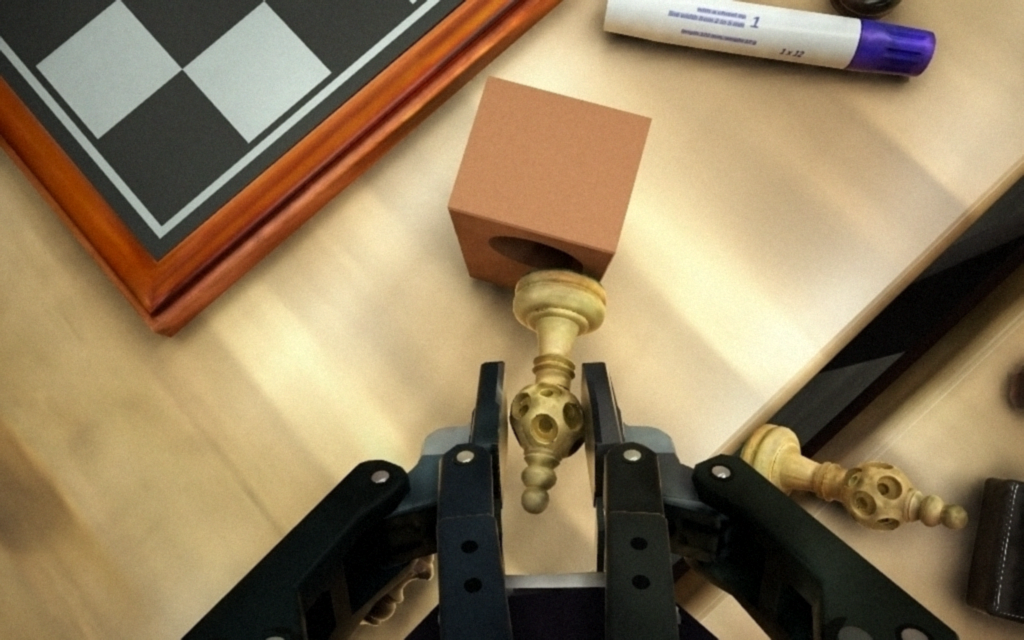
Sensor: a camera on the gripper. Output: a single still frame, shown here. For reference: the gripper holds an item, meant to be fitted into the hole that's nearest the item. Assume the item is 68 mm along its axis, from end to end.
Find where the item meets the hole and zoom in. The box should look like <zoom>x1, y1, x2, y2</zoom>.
<zoom>370, 130, 770, 530</zoom>
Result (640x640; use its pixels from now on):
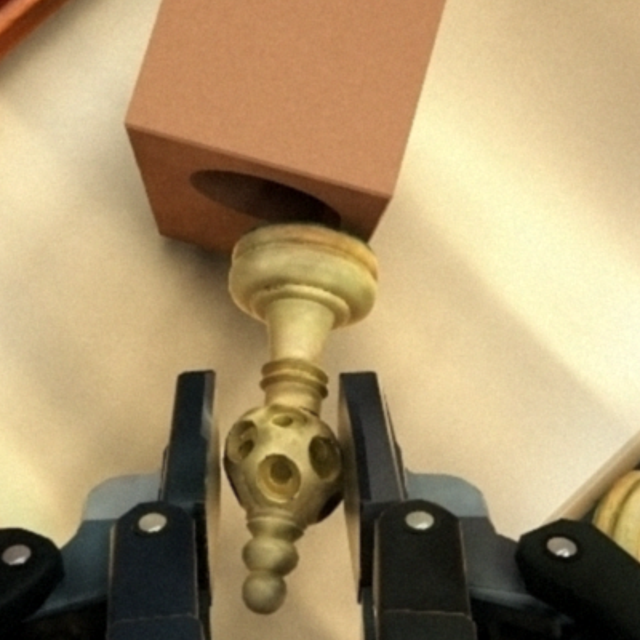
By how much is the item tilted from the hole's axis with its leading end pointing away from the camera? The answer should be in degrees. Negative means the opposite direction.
16.8
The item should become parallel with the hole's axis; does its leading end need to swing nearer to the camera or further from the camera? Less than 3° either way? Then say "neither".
nearer
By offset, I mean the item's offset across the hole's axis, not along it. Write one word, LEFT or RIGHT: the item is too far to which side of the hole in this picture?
RIGHT
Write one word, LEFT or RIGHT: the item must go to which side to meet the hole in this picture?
LEFT
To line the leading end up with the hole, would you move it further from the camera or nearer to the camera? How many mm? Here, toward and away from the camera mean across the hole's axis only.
nearer, 11.8 mm
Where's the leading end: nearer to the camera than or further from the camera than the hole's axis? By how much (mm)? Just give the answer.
further, 11.8 mm
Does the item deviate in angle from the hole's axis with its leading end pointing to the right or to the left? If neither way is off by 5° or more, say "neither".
left
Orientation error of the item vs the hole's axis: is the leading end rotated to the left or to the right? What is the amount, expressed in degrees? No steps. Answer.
left, 7.6°
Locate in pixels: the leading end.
(305, 256)
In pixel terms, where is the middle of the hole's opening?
(263, 200)
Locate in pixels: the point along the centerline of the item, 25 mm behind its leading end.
(291, 377)
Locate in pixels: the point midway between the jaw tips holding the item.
(279, 419)
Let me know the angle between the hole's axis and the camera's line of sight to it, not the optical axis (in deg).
76.0°
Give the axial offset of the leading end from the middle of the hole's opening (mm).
5.2 mm
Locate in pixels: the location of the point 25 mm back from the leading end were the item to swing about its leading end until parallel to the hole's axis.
(270, 382)
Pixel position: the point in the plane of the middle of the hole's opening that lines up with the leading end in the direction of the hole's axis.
(313, 230)
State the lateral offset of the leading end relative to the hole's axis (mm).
15.7 mm
